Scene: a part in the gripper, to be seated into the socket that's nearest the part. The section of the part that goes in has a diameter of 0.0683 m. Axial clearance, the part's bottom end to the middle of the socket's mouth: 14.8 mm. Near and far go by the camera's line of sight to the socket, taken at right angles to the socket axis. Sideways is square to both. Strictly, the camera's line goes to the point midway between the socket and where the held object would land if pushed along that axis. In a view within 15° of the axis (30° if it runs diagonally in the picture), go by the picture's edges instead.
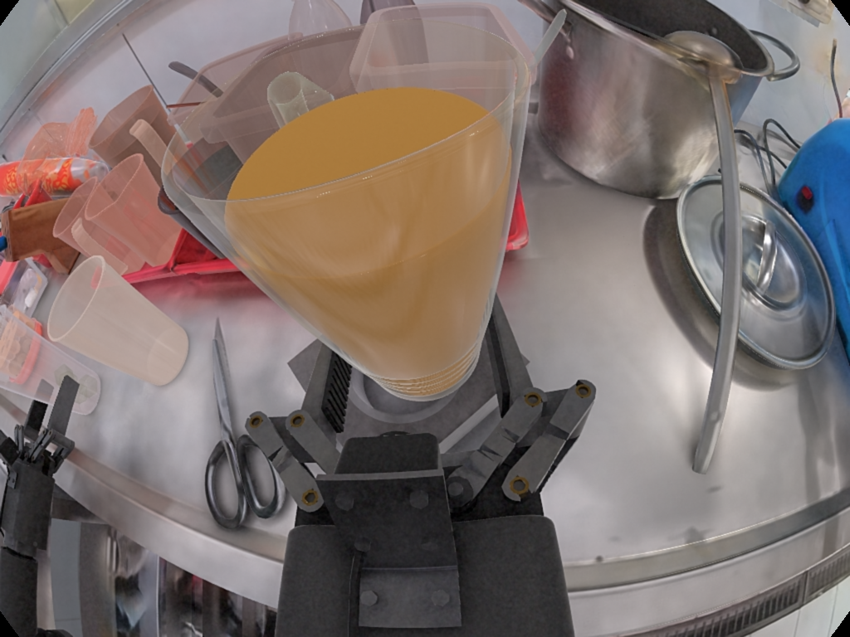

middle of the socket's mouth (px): (401, 358)
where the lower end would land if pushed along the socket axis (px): (426, 357)
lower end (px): (423, 348)

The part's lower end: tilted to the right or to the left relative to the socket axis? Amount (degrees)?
left, 0.7°

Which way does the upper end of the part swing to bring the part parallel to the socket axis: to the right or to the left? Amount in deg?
left, 0.7°
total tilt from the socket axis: 0.7°
